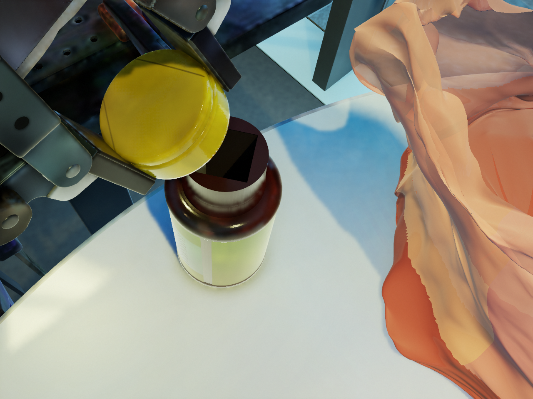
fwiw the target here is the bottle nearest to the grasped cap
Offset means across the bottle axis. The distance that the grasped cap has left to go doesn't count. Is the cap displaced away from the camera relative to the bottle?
Yes

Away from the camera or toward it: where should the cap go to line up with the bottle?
Toward it

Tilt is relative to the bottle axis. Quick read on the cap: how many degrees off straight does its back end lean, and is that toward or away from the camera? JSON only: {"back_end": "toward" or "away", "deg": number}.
{"back_end": "toward", "deg": 6}

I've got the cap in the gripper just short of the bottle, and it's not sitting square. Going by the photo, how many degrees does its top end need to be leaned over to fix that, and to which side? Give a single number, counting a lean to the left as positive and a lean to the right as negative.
-25°

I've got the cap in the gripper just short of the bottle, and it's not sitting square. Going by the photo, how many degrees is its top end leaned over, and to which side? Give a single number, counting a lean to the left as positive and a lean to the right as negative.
25°

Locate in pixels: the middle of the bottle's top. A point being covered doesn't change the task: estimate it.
[225, 152]

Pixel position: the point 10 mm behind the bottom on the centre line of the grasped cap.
[160, 111]

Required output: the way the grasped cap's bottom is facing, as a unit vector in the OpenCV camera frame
[0.32, 0.28, 0.90]

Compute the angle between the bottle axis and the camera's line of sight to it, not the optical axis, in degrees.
30

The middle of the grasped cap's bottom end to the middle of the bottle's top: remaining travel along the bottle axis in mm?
15.3 mm

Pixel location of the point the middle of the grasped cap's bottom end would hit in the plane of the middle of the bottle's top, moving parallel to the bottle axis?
[178, 147]

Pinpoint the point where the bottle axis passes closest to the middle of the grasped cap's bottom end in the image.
[226, 130]
